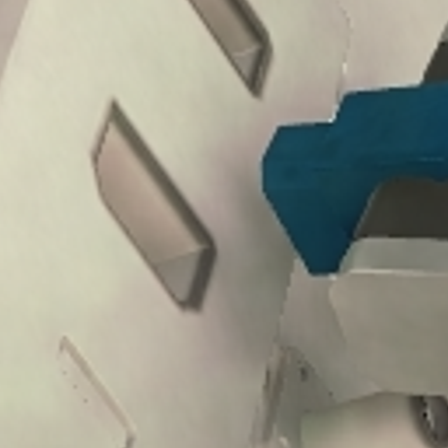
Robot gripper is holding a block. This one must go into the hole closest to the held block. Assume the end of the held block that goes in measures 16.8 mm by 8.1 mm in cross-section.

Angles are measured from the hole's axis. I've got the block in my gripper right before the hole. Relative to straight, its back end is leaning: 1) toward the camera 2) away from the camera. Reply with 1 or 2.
1
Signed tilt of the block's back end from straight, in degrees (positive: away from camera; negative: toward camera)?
-6°
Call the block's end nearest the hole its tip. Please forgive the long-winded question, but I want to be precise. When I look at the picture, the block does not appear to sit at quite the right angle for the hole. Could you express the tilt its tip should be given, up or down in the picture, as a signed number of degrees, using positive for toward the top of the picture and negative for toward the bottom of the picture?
-11°
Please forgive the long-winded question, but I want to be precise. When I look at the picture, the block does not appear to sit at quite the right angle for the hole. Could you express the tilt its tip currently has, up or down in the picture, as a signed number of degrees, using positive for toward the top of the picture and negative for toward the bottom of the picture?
+11°
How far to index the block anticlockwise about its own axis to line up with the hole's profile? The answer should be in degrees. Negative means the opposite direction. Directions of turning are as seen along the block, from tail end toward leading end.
-1
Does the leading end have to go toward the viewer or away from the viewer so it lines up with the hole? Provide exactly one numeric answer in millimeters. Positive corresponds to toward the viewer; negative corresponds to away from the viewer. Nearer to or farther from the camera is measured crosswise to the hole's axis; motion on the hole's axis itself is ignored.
11
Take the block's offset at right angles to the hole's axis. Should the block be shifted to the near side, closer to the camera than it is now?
Yes
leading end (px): [297, 207]
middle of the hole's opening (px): [153, 213]
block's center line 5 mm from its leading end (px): [338, 204]
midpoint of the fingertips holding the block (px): [389, 195]
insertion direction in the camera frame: [-0.86, 0.27, 0.44]
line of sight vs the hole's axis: 63 degrees
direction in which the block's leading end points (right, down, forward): [-0.86, 0.06, 0.51]
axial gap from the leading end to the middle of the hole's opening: 11 mm
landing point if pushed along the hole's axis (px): [210, 236]
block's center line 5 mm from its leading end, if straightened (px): [338, 194]
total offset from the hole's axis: 12 mm
